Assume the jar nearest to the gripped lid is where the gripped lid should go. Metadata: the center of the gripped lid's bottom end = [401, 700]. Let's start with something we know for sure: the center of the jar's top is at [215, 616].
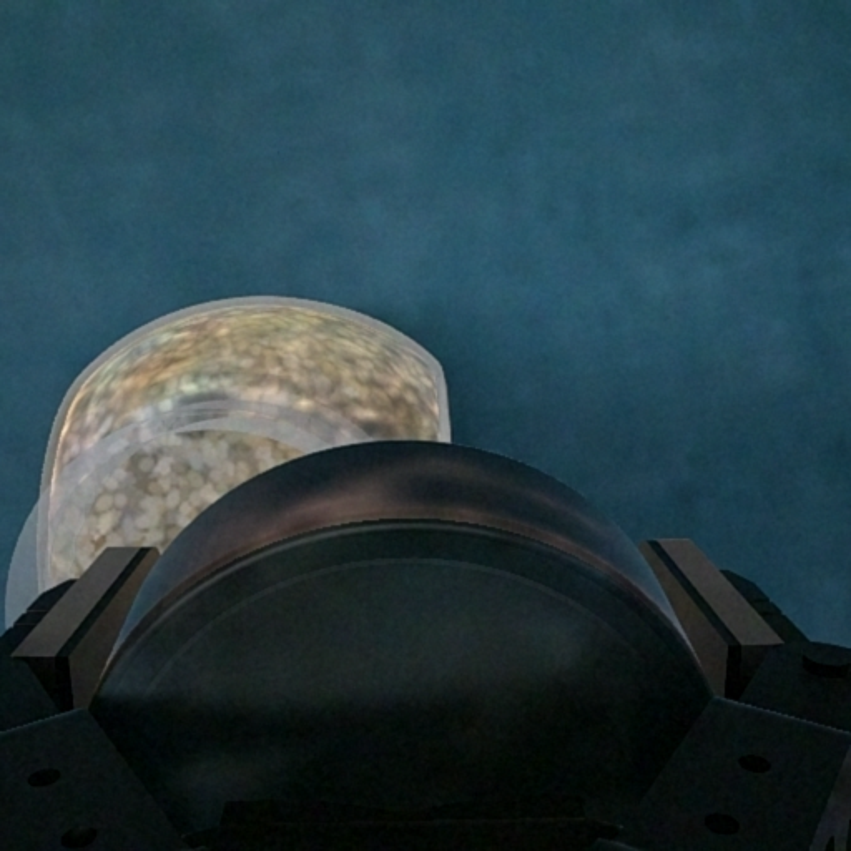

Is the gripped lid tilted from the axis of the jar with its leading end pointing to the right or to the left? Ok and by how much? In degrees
left, 6°

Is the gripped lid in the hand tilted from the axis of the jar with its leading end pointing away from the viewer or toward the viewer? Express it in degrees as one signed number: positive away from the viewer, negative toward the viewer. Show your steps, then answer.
Leading end at [401, 700]
10 mm back along its center line: [403, 754]
If it were straight, that would be at [401, 733]
The difference has a component of 19.9 px away from the viewer
At about 9.03 px/mm, that's 19.9 / 9.03 = 2.2 mm
Its tail end leans asin(2.2 / 10) = 13° that way, so its leading end points toward the viewer
So: -13
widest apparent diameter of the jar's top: 421 px
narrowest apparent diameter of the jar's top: 404 px
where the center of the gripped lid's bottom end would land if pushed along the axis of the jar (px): [403, 629]
